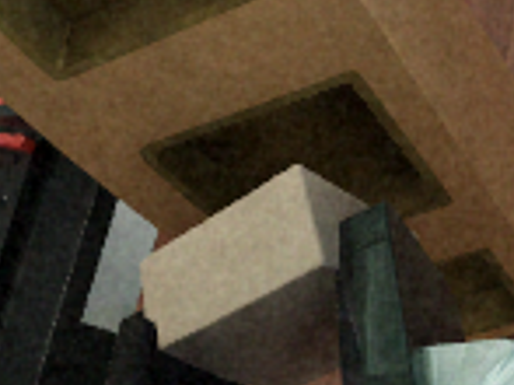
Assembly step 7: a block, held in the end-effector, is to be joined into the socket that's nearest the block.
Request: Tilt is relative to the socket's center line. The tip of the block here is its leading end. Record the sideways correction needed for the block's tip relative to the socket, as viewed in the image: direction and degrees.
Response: Right, 11°
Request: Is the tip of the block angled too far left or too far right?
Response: Too far left
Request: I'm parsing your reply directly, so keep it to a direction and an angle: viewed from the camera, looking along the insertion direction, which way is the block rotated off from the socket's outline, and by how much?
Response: counterclockwise 9°
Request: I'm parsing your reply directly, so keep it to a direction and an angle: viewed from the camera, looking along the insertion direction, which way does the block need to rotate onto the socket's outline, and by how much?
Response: clockwise 9°
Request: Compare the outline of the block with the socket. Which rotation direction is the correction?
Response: Clockwise
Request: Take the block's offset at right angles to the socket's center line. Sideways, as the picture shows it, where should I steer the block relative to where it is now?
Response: Further right
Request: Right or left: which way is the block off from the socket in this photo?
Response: It's off to the left.
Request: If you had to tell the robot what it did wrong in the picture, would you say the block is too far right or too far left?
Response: I'd say it's too far left.
